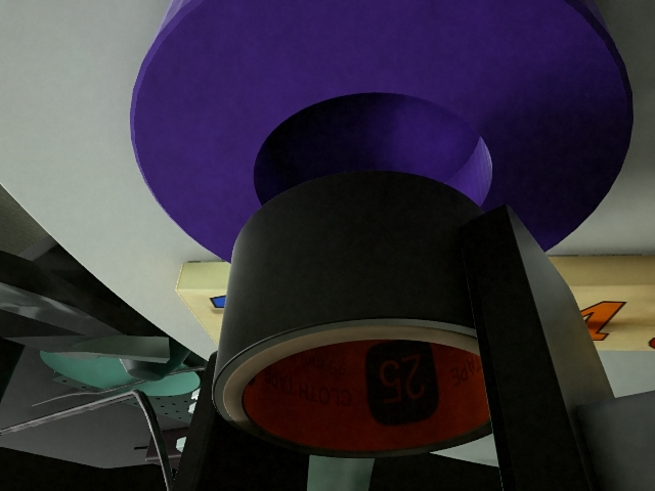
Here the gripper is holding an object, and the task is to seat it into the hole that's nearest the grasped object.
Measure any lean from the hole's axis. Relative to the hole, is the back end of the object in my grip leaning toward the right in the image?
Yes

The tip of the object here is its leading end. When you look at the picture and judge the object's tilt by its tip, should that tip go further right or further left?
The tip should go further right.

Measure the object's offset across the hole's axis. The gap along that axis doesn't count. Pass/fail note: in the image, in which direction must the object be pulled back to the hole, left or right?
Right

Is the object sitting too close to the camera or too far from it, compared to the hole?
Too close

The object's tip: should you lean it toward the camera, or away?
toward

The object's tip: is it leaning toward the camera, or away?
away

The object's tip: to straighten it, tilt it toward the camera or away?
Toward, by 7°.
